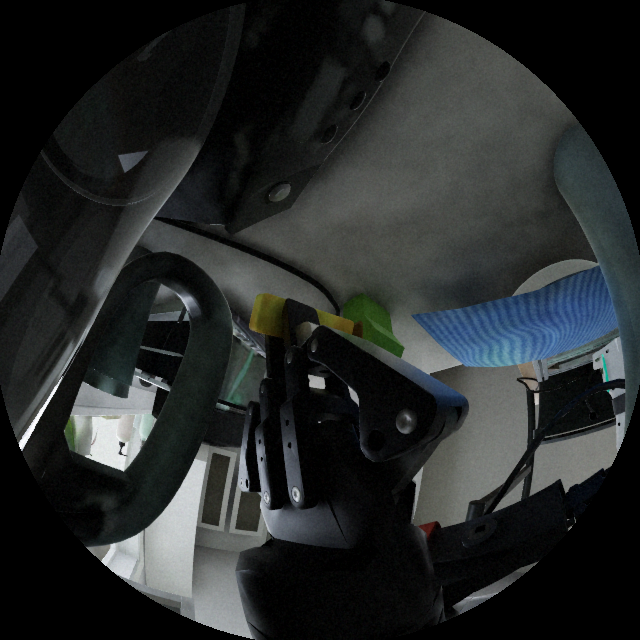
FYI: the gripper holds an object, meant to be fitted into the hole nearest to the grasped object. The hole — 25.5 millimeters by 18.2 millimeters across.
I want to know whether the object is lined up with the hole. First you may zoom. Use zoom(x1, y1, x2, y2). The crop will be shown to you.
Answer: zoom(250, 260, 420, 430)
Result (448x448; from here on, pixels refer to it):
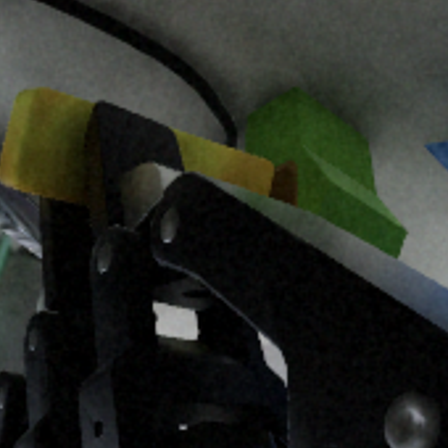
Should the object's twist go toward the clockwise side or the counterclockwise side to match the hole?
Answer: counterclockwise
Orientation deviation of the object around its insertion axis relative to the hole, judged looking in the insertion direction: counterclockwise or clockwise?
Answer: clockwise
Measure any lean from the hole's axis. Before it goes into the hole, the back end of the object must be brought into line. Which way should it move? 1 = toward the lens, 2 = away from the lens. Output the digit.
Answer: 2
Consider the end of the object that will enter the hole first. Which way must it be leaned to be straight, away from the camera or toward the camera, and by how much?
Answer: Toward the camera, 6°
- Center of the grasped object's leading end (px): (253, 199)
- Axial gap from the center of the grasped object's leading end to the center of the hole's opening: 9.3 mm
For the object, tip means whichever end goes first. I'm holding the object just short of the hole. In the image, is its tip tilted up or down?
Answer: Up
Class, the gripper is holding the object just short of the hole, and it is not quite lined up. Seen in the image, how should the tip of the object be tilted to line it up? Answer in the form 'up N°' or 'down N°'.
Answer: down 10°
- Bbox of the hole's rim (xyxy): [248, 163, 295, 256]
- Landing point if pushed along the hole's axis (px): (274, 210)
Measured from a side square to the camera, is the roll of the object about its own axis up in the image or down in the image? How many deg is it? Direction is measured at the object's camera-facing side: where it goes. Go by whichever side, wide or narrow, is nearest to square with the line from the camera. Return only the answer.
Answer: Up, 4°
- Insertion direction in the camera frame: [0.76, 0.41, 0.51]
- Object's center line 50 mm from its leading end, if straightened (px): (111, 122)
